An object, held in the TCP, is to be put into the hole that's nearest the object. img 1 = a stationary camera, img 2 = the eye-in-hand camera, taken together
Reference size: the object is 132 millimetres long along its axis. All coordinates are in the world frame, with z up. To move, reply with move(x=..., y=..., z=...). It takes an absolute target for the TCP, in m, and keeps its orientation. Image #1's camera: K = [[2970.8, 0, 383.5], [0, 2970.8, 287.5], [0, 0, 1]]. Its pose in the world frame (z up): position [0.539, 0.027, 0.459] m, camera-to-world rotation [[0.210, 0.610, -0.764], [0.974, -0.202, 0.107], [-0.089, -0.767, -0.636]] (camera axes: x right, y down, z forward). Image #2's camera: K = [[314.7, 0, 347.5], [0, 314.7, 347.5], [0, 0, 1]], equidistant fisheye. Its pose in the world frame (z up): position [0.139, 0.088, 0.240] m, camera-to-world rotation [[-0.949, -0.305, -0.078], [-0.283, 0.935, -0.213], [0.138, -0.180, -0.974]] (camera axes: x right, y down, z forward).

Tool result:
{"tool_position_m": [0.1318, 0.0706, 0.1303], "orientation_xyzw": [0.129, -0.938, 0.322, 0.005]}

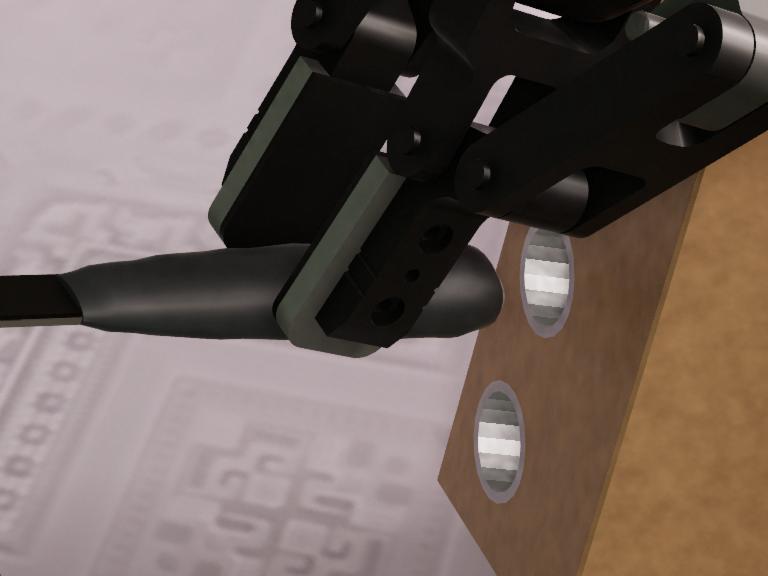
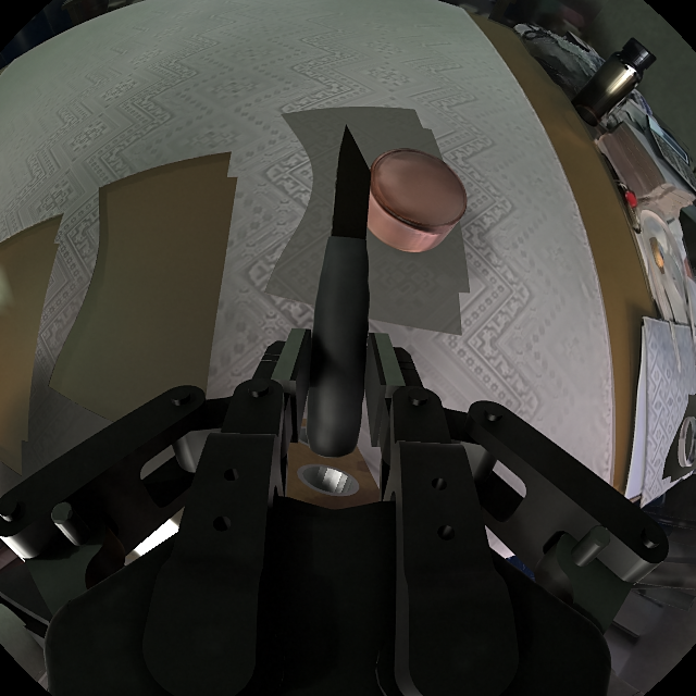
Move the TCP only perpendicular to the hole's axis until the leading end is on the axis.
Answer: move(x=0.1292, y=0.0714, z=0.1323)
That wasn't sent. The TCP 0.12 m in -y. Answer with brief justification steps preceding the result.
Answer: Now at [0.1318, 0.0706, 0.1303]
Move by [0.0000, -0.1200, 0.0000]
x: 0.1318 + 0.0000 = 0.1318
y: 0.0706 - 0.1200 = -0.0494
z: 0.1303 + 0.0000 = 0.1303
So: move(x=0.1318, y=-0.0494, z=0.1303)
